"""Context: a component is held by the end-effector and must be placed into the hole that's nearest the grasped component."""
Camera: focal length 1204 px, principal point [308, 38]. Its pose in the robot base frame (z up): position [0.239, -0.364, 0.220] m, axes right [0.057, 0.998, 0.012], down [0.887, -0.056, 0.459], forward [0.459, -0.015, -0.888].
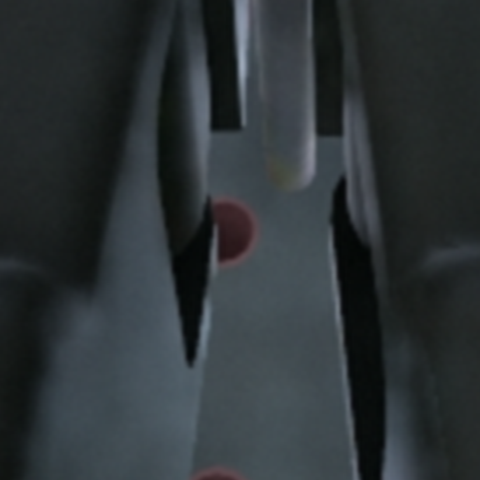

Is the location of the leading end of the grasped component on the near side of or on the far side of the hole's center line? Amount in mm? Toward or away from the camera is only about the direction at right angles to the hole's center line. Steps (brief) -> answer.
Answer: Leading end at [290, 171], hole at [222, 231]
Gap along the axis ≈ 11.2 mm
Pushed straight in, it lands at [292, 209]
Its miss has a component of 13.7 px to the far side
Scale that way ≈ 6.9 px/mm
Offset = 13.7 / 6.9 = 2.0 mm
So: 2.0 mm to the far side
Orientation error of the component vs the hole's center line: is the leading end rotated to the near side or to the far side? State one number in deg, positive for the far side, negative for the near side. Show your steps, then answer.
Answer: Leading end at [290, 171]
30 mm back along its center line: [285, 39]
If it were straight, that would be at [284, 43]
The difference has a component of 3.4 px to the far side
At about 7.98 px/mm, that's 3.4 / 7.98 = 0.4 mm
Its tail end leans asin(0.4 / 30) = 1° that way, so its leading end points to the near side
So: -1
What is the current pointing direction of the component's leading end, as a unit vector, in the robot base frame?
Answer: [0.88, -0.04, -0.48]
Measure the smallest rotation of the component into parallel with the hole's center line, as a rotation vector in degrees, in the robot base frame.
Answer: [0, 1, 0]
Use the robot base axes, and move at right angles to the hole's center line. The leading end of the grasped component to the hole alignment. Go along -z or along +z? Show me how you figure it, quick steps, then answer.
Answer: Move right ≈ -9.6 mm, along [-0.01, 1.00, -0.09]
Move to the far side ≈ -2.0 mm, along [-0.50, -0.08, -0.86]
z: -9.6 × -0.09 + -2.0 × -0.86 = 2.6 mm
So: +z
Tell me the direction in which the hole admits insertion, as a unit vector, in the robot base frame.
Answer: [0.87, -0.03, -0.50]
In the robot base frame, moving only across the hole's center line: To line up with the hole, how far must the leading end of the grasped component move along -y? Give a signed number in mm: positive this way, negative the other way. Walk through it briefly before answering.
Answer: Move right ≈ -9.6 mm, along [-0.01, 1.00, -0.09]
Move to the far side ≈ -2.0 mm, along [-0.50, -0.08, -0.86]
y: -9.6 × 1.0 + -2.0 × -0.08 = -9.4 mm
So: +9.4
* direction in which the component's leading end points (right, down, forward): [0.01, 0.56, 0.83]
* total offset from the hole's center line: 9.8 mm
